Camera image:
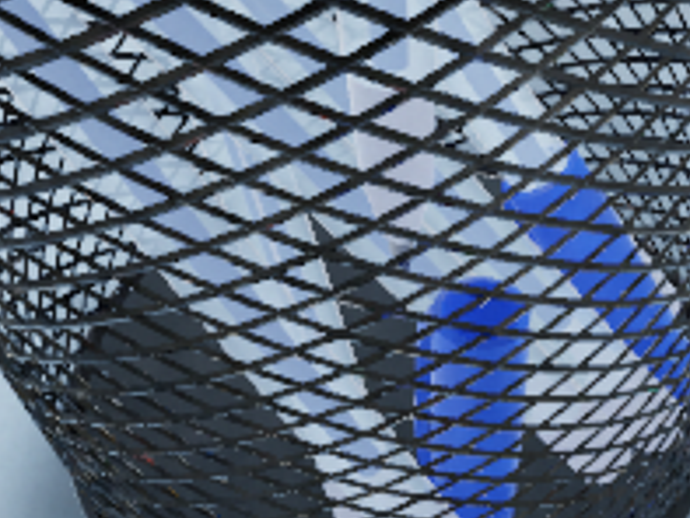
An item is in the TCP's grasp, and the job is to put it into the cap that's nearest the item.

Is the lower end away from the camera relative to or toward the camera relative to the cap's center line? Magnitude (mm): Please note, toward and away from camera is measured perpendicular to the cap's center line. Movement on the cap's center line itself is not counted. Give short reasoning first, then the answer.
Lower end at (403, 276), cap at (481, 310)
Gap along the axis ≈ 1.2 mm
Pushed straight in, it lands at (404, 285)
Its miss has a component of 25.6 px away from the camera
Scale that way ≈ 7.76 px/mm
Offset = 25.6 / 7.76 = 3.3 mm
Answer: away, 3.3 mm
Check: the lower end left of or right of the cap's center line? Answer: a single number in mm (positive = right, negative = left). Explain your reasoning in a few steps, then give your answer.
Lower end at (403, 276), cap at (481, 310)
Gap along the axis ≈ 1.2 mm
Pushed straight in, it lands at (404, 285)
Its miss has a component of 77.2 px left
Scale that way ≈ 10.7 px/mm
Offset = 77.2 / 10.7 = 7.2 mm
Answer: -7.2
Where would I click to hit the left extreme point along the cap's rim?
(440, 311)
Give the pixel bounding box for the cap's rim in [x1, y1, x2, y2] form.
[441, 281, 521, 340]
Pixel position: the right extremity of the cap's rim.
(521, 310)
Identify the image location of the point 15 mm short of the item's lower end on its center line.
(396, 156)
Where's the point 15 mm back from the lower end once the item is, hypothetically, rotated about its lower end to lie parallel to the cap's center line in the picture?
(398, 156)
